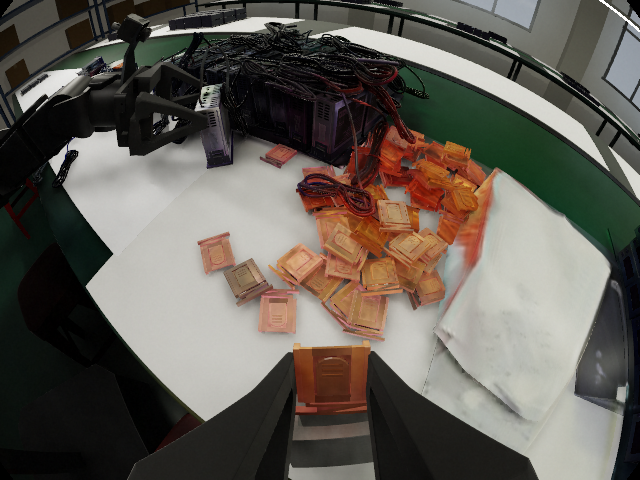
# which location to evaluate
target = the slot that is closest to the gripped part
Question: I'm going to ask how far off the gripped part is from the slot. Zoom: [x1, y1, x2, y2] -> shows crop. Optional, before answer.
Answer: [240, 310, 400, 470]
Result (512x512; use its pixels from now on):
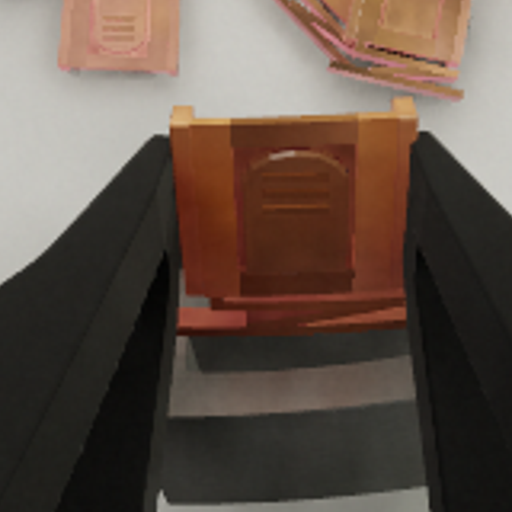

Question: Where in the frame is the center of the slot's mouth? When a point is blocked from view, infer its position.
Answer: [312, 344]

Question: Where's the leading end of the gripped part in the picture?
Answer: [296, 325]

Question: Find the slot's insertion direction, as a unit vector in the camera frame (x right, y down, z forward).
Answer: [0.13, 0.94, 0.32]

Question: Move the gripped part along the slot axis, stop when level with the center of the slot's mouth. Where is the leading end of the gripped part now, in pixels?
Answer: [300, 344]

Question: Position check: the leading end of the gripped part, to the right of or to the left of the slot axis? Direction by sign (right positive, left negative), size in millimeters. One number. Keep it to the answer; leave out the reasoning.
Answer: -1.7

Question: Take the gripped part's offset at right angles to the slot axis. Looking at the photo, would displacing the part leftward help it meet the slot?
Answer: No

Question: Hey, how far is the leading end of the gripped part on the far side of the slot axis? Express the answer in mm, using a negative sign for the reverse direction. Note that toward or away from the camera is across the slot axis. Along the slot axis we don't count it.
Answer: 0.3

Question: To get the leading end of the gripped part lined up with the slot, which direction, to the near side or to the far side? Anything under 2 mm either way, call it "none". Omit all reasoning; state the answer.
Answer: none

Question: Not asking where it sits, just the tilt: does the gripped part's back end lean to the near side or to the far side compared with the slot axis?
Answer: Far side

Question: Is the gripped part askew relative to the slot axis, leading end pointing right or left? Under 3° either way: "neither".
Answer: Left

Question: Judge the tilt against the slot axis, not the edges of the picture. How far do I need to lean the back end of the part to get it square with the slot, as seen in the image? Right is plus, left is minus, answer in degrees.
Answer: -6.4°
